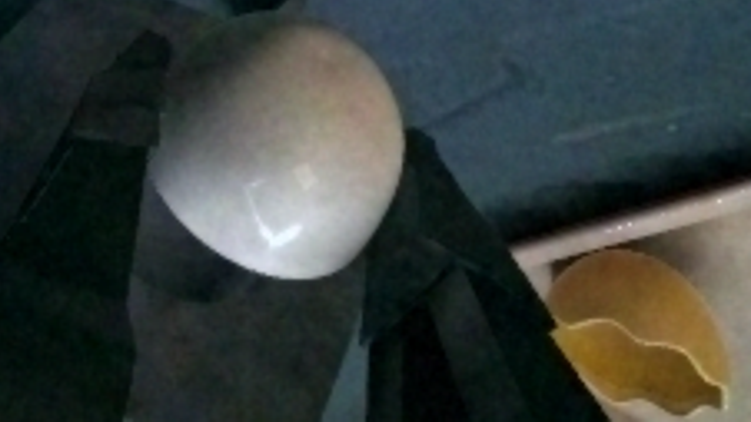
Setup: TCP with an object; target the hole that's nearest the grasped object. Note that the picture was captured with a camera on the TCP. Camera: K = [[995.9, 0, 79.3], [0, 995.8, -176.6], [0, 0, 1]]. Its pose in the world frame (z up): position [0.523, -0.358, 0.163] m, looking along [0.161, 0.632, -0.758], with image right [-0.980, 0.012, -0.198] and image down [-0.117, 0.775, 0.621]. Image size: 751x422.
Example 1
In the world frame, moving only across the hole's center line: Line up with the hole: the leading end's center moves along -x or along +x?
+x

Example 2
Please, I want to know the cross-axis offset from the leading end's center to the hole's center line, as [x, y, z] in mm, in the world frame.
[3.0, -1.7, -3.4]

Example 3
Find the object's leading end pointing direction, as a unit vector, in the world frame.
[0.28, 0.96, 0.08]

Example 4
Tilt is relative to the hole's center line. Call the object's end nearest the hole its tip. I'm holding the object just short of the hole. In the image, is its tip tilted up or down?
Down

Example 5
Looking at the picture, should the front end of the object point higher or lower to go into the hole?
higher

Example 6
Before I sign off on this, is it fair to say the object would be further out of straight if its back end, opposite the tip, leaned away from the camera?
No

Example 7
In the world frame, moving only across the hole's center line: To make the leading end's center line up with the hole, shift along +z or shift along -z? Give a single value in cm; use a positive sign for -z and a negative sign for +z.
0.3

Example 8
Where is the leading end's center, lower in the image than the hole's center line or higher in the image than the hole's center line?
lower
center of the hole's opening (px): (177, 183)
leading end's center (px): (256, 163)
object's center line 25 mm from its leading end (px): (322, 67)
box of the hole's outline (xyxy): [76, 78, 271, 303]
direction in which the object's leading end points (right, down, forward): [-0.28, 0.76, 0.59]
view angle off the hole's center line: 41°
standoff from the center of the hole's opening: 1.9 cm
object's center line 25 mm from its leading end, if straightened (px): (355, 92)
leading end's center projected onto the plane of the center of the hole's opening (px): (191, 209)
